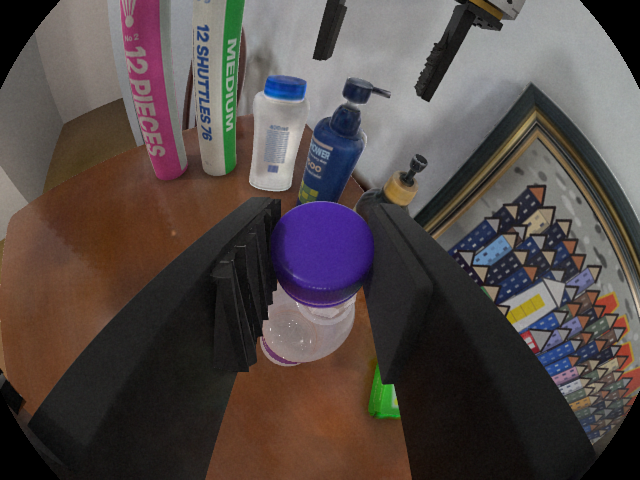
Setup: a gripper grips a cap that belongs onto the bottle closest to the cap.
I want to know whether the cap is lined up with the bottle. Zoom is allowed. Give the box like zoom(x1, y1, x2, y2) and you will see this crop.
zoom(230, 230, 410, 410)
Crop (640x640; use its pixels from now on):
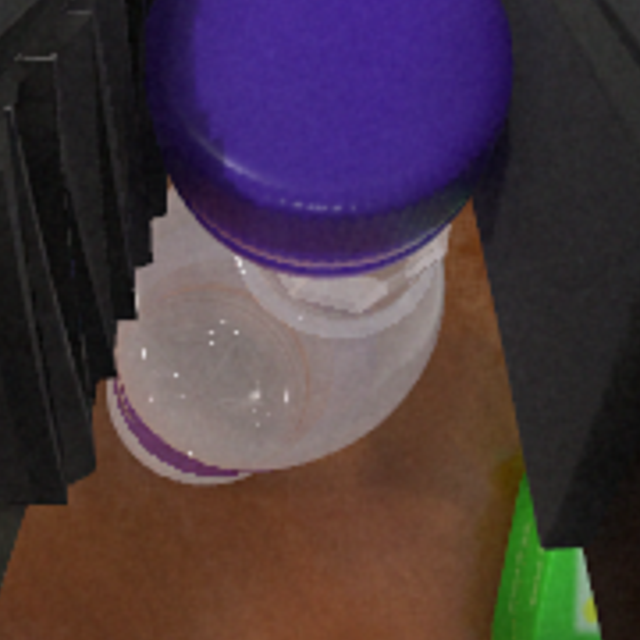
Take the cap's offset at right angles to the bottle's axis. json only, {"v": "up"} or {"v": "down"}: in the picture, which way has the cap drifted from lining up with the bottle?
{"v": "down"}
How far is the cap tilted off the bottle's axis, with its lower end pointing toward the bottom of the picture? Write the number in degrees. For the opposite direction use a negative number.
2
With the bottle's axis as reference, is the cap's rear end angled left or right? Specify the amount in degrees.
left, 11°
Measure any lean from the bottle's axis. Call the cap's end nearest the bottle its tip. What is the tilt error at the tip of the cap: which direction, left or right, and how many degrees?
Right, 11°
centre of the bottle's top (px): [365, 197]
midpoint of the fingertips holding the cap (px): [327, 41]
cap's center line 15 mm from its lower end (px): [330, 41]
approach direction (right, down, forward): [-0.23, 0.50, 0.84]
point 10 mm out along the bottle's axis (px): [389, 168]
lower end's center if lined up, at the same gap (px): [441, 103]
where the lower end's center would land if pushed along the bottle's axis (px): [271, 219]
